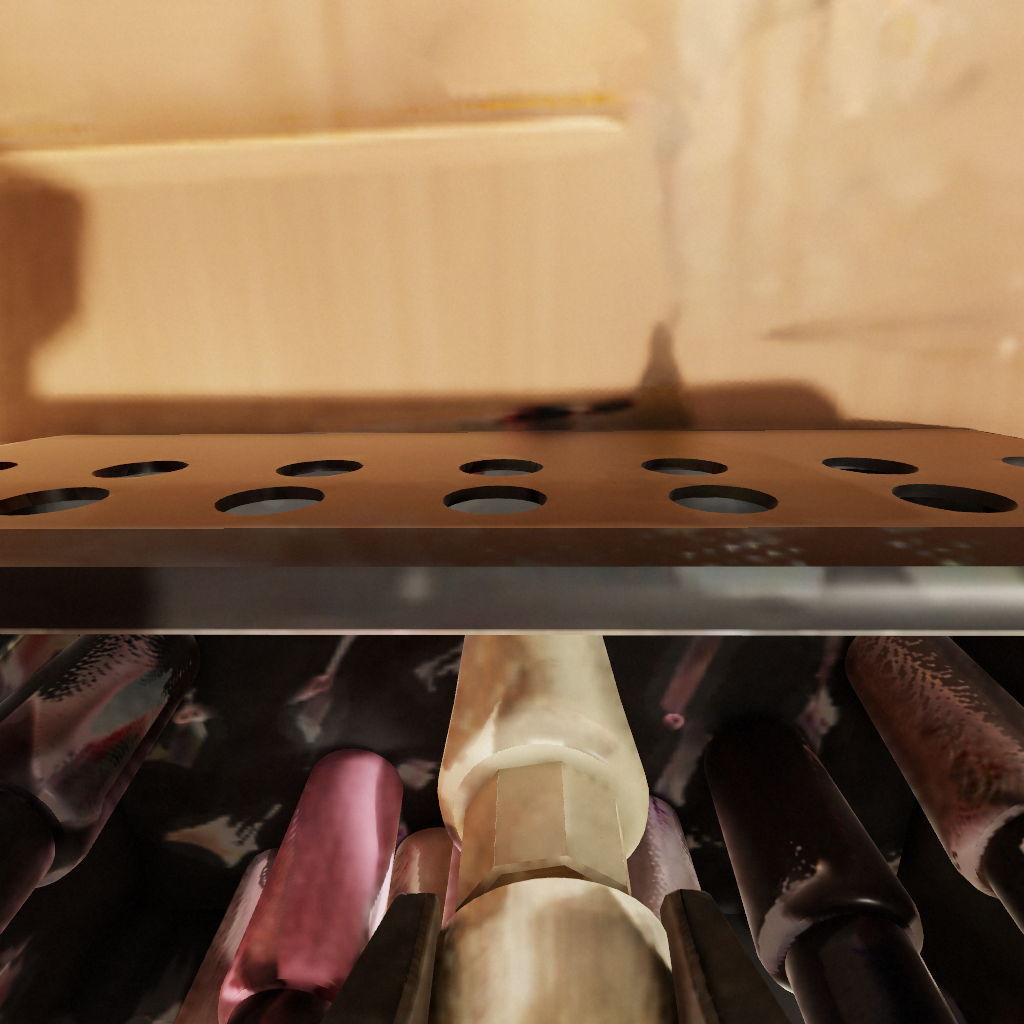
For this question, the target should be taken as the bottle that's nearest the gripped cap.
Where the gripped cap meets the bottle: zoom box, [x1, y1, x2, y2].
[380, 714, 690, 1024]
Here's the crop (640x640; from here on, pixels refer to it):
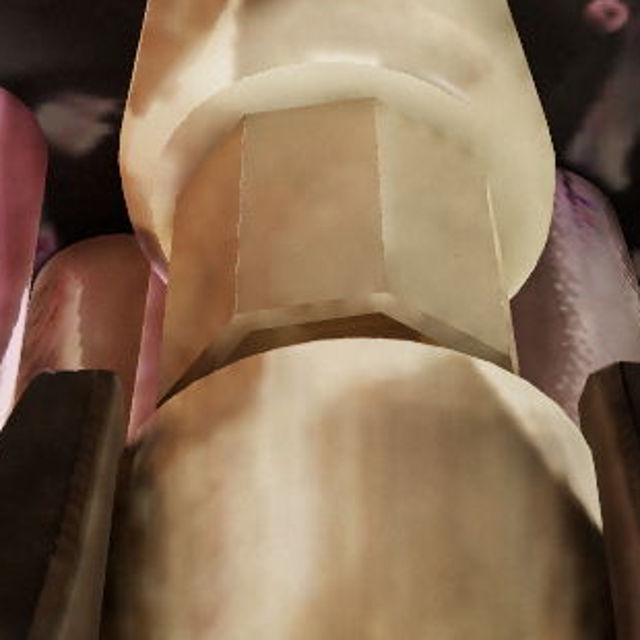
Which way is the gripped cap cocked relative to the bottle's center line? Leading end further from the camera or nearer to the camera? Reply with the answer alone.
Nearer
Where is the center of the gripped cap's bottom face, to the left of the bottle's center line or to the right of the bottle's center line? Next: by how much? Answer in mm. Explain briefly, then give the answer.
Leading end at (352, 493), bottle at (345, 435)
Gap along the axis ≈ 3.8 mm
Pushed straight on, it lands at (350, 436)
Its miss has a component of 4.9 px to the right
Scale that way ≈ 16.98 px/mm
Offset = 4.9 / 16.98 = 0.3 mm
=> Right, 0.3 mm
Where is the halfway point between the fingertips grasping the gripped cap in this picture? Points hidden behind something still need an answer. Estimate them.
(353, 434)
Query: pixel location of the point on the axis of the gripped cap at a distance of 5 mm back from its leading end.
(354, 580)
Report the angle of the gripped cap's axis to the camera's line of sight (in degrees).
55 deg
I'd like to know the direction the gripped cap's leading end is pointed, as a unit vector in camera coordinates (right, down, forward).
[0.02, -0.42, 0.91]
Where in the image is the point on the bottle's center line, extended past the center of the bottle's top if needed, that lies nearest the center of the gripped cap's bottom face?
(347, 492)
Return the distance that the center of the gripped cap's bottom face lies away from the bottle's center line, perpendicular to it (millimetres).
0.3 mm
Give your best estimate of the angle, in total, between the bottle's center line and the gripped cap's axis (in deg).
3 deg
